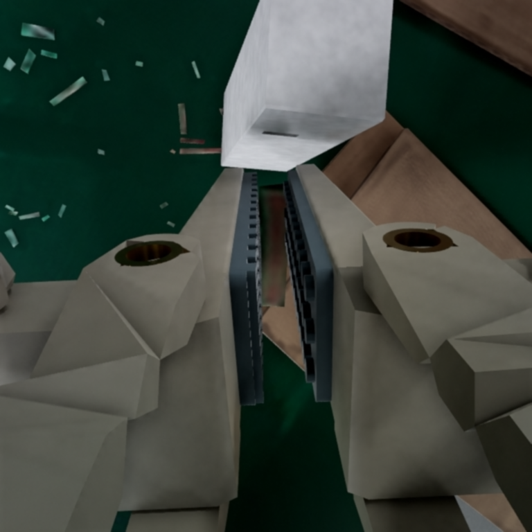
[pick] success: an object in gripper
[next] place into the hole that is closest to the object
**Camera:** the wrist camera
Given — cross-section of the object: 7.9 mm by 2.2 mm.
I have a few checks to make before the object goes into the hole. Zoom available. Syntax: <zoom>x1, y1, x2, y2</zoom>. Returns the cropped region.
<zoom>150, 90, 400, 340</zoom>
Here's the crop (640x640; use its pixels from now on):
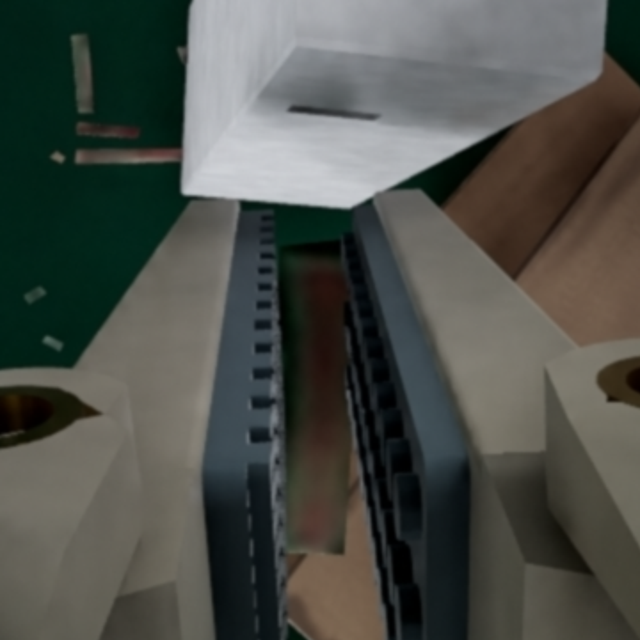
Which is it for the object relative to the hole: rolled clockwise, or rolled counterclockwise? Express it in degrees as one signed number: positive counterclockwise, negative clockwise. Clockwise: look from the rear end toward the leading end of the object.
12.0
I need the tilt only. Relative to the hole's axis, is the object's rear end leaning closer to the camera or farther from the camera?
closer
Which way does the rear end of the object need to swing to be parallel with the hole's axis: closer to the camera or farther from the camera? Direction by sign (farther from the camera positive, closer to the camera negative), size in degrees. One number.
5.8
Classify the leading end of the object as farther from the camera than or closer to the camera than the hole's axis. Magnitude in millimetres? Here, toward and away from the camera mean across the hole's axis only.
0.0 mm
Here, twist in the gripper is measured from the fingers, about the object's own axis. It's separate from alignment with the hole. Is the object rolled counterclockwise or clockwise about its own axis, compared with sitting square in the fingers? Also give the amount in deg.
clockwise, 0.6°
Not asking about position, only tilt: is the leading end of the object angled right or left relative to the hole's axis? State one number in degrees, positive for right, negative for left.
-0.1
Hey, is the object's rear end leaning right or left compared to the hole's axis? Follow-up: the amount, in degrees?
right, 0.1°
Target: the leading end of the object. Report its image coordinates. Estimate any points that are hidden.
[322, 236]
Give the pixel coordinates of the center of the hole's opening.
[334, 113]
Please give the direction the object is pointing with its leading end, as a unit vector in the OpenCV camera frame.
[0.05, -1.00, 0.03]
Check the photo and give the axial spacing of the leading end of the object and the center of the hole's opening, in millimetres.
11.4 mm
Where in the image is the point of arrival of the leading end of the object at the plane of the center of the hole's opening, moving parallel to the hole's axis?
[329, 113]
